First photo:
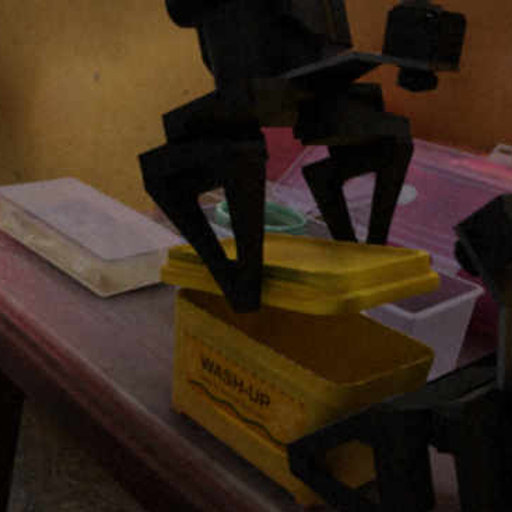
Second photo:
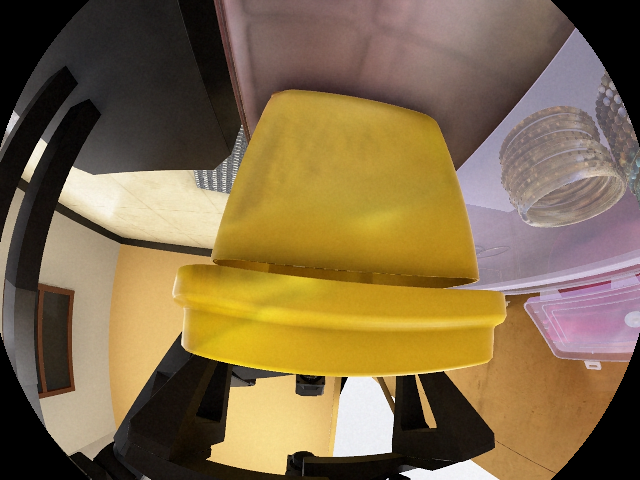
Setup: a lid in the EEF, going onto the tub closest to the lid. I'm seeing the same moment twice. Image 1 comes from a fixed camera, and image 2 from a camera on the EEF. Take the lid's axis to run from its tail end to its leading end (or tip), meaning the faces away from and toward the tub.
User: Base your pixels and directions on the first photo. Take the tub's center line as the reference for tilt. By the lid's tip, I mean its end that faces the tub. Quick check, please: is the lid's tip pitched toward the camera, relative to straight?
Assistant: Yes
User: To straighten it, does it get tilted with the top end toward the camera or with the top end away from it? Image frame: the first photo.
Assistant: Top toward
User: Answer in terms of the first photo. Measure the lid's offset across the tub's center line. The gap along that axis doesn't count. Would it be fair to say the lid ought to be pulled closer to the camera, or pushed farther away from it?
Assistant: pulled
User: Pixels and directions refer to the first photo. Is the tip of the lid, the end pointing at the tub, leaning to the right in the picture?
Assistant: Yes
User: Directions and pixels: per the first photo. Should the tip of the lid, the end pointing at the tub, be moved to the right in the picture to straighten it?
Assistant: No
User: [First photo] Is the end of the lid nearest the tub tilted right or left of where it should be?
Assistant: right
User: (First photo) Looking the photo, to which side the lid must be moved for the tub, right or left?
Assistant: Right
